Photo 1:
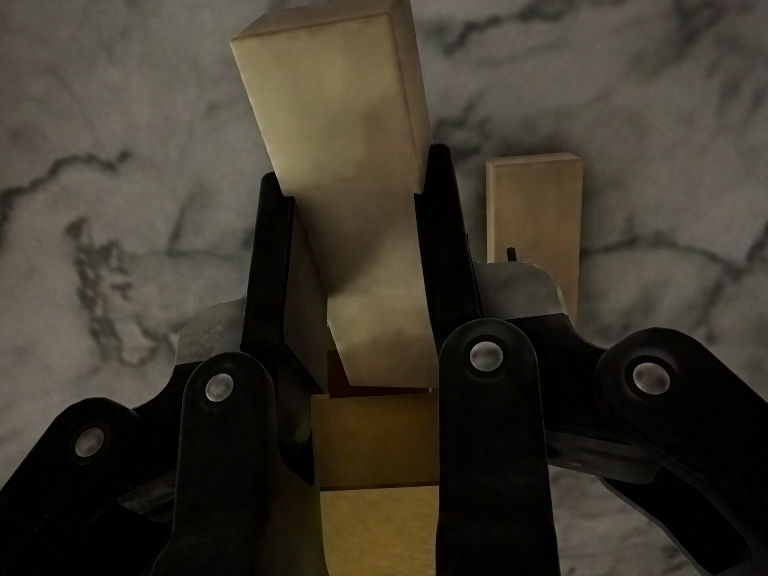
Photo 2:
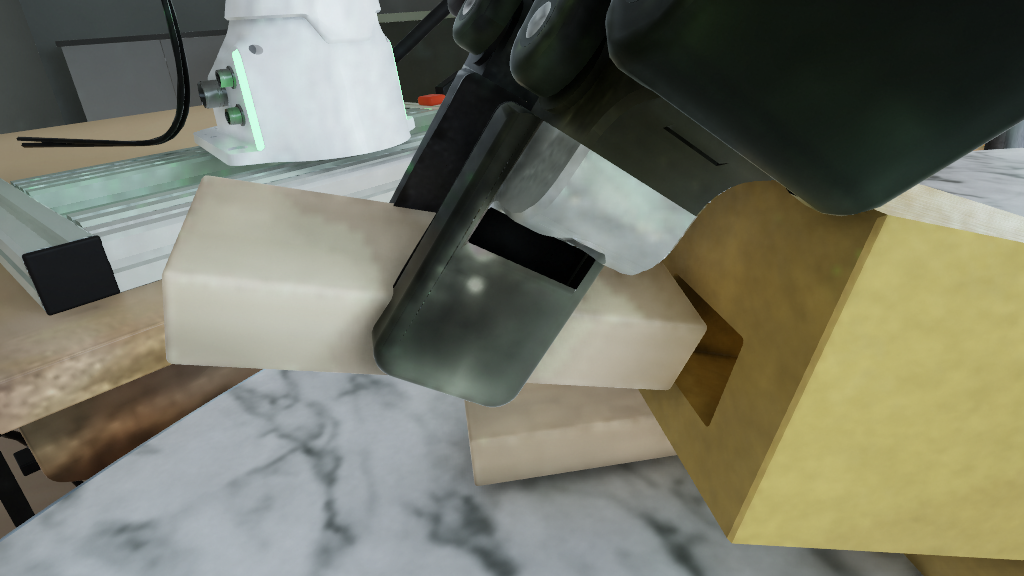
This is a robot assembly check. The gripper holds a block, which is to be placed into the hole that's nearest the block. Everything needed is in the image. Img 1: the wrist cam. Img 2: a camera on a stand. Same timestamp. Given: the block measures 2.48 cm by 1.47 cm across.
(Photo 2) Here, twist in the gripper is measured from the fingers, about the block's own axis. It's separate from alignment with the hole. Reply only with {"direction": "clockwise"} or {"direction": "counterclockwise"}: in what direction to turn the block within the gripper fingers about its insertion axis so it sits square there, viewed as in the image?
{"direction": "counterclockwise"}

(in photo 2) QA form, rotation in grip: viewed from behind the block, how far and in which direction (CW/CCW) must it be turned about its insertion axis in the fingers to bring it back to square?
11° CCW

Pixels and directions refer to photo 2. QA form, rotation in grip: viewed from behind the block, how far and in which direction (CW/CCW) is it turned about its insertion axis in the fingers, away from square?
11° CW

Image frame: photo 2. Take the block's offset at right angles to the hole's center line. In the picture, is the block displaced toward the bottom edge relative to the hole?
No

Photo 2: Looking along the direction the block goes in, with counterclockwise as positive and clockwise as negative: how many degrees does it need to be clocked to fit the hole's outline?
13°

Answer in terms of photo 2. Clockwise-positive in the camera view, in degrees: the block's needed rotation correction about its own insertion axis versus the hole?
-13°

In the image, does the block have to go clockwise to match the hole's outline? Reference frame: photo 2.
No.

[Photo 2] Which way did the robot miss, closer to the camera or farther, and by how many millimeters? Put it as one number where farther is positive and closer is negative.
+6.8 mm

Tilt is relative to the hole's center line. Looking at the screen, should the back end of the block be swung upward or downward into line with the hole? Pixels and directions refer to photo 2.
upward

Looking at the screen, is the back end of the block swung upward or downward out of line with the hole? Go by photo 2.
downward

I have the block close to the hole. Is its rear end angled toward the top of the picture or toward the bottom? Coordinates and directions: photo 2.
Bottom

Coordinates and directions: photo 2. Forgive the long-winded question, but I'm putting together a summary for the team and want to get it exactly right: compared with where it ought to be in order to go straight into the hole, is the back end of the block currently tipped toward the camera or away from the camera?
Toward
